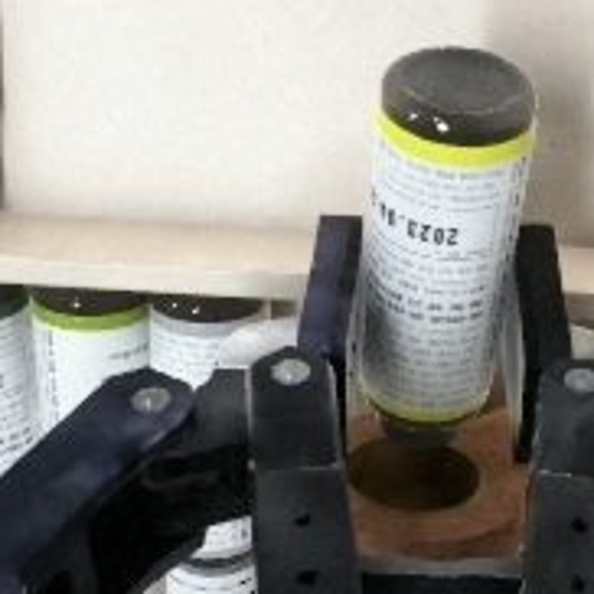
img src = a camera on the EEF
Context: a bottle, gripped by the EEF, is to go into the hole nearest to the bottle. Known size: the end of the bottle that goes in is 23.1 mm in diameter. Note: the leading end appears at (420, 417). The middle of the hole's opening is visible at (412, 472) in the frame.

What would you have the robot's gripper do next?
Swing the bottle's rear end 15° away from the camera, pivoting on its leading end. Shift the bottle 5.3 mm away from the camera. Then guide it straight in.
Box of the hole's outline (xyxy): [343, 436, 479, 511]
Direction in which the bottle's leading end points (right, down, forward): [-0.11, 0.74, 0.67]
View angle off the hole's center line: 57°
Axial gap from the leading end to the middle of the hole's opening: 15.2 mm
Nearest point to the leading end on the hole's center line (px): (420, 403)
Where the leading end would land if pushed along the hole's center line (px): (411, 487)
